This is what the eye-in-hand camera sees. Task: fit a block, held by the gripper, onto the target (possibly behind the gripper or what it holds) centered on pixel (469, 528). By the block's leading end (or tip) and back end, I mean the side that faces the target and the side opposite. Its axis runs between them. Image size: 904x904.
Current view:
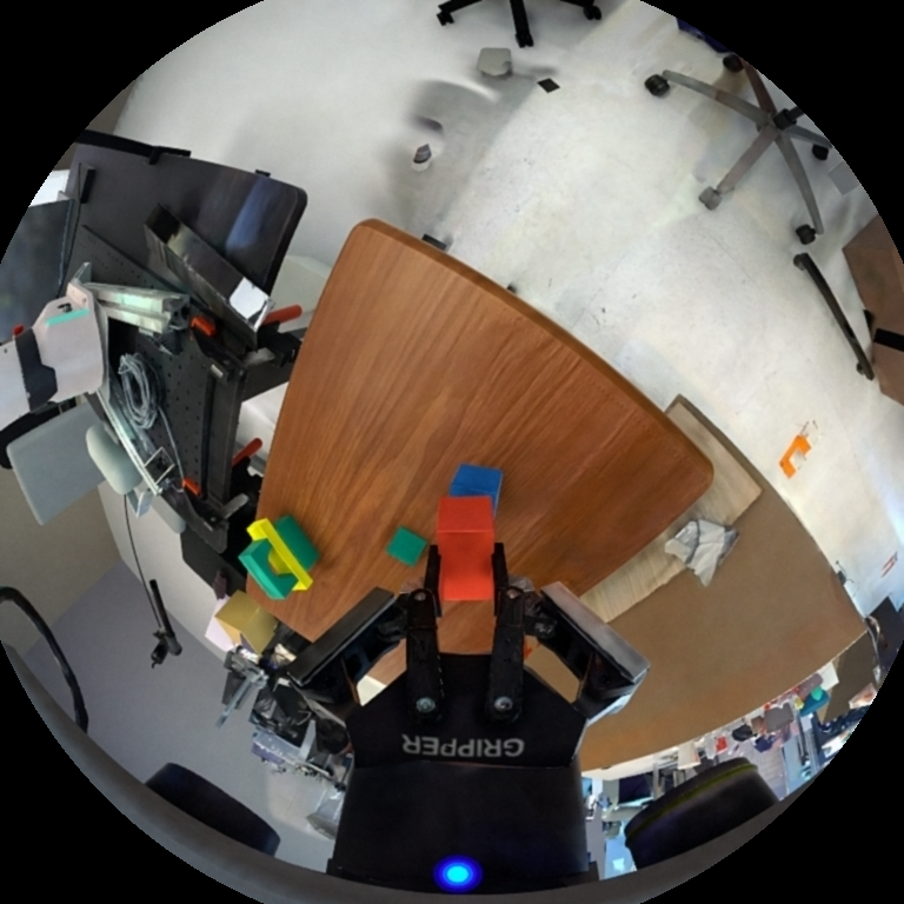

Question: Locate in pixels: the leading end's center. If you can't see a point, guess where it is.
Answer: (466, 533)
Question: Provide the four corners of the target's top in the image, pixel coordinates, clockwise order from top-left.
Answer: (449, 485), (497, 493), (486, 565), (445, 557)
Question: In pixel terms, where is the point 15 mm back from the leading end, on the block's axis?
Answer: (466, 551)
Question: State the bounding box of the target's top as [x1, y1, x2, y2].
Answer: [445, 485, 497, 565]
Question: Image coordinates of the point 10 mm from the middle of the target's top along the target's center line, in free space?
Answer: (466, 538)
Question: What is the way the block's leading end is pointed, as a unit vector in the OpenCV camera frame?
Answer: [0.03, -0.50, 0.86]
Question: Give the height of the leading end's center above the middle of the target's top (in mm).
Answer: 7.4
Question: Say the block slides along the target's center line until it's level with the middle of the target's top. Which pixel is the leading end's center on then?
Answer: (469, 526)
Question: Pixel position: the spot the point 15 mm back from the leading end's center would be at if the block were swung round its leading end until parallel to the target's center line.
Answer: (461, 549)
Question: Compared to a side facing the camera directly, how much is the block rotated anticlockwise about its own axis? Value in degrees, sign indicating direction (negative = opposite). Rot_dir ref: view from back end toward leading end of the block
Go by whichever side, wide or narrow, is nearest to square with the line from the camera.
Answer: 1.3
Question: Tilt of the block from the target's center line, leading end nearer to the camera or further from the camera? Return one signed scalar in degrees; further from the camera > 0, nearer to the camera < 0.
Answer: -1.1
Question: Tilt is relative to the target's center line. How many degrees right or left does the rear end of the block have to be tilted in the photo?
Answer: 13.0° left.
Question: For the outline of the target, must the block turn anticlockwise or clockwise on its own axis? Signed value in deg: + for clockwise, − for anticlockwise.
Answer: 5.0
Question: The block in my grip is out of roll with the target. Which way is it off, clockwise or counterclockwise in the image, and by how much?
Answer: Counterclockwise, by 5.0°.
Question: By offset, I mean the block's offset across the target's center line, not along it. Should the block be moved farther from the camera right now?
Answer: Yes
